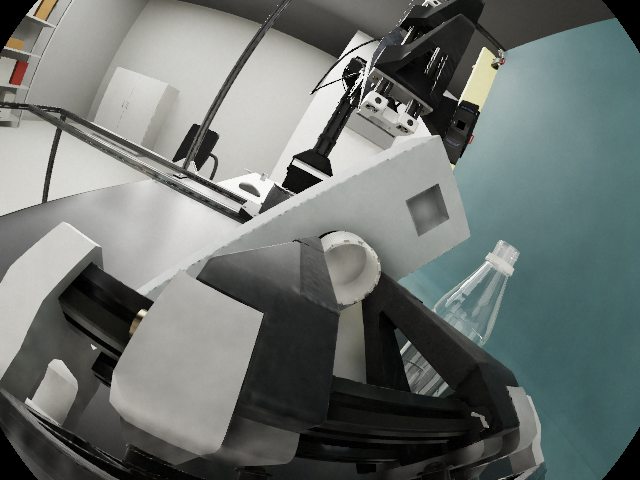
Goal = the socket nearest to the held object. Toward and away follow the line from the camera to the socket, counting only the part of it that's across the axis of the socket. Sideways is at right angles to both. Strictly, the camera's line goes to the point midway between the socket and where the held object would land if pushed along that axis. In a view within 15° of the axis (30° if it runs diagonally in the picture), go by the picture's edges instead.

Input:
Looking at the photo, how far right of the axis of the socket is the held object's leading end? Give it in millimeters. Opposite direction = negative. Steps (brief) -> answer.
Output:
Leading end at [339, 259], socket at [336, 259]
Gap along the axis ≈ 2.6 mm
Pushed straight in, it lands at [338, 257]
Its miss has a component of 2.9 px right
Scale that way ≈ 1.98 px/mm
Offset = 2.9 / 1.98 = 1.5 mm
Final answer: 1.5
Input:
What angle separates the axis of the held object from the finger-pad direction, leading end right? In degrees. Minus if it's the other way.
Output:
-2
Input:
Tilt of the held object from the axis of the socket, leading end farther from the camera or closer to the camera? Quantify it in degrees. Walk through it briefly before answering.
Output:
Leading end at [339, 259]
10 mm back along its center line: [343, 267]
If it were straight, that would be at [343, 267]
The difference has a component of 0.1 px closer to the camera
At about 1.95 px/mm, that's 0.1 / 1.95 = 0.1 mm
Its back end leans asin(0.1 / 10) = 1° that way, so its leading end points farther from the camera
Final answer: farther, 1 degree
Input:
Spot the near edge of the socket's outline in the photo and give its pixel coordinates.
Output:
[323, 233]
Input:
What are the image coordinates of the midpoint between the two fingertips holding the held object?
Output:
[343, 257]
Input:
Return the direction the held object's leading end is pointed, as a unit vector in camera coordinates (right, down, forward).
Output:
[-0.13, -0.29, 0.95]
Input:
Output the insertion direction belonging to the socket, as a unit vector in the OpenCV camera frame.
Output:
[-0.12, -0.30, 0.95]
